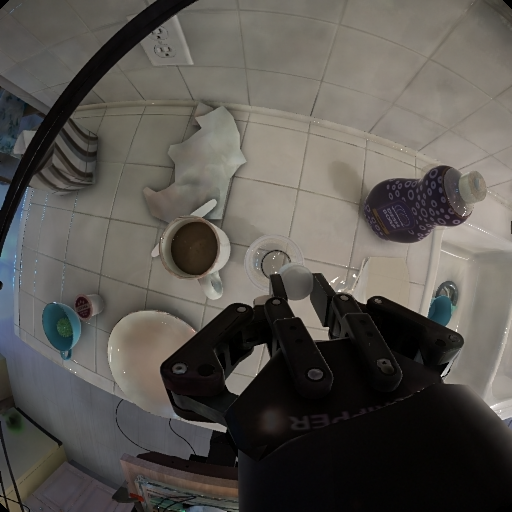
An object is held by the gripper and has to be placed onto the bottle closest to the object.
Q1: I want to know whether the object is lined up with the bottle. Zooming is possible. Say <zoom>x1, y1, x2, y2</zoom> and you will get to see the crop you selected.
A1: <zoom>240, 240, 340, 340</zoom>
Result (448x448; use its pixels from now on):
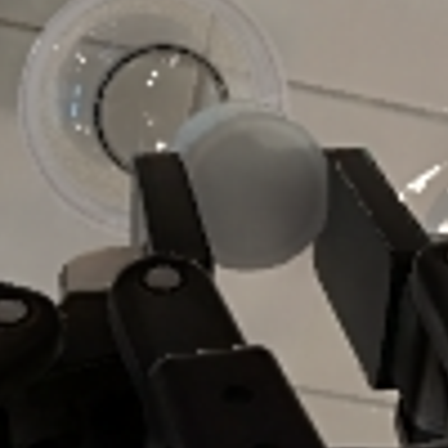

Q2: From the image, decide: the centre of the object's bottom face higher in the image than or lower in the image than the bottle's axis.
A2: Lower

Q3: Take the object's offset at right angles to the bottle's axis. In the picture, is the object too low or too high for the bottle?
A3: It's too low in the picture.

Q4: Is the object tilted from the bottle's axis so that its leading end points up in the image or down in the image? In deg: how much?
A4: 5° up

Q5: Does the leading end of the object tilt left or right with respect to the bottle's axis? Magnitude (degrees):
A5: 5° left

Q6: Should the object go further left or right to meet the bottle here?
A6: left
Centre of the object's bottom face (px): [238, 178]
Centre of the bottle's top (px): [163, 114]
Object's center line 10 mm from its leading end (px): [251, 190]
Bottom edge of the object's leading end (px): [235, 255]
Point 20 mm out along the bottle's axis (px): [169, 119]
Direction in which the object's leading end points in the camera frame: [-0.05, -0.09, 0.99]
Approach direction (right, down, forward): [0.04, 0.00, 1.00]

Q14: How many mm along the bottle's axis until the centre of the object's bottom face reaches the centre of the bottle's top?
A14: Unclear when looking along the axis: probably 13 to 34 mm. A side view would settle it.
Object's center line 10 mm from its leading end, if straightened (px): [245, 184]
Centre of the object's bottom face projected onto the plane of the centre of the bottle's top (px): [222, 164]
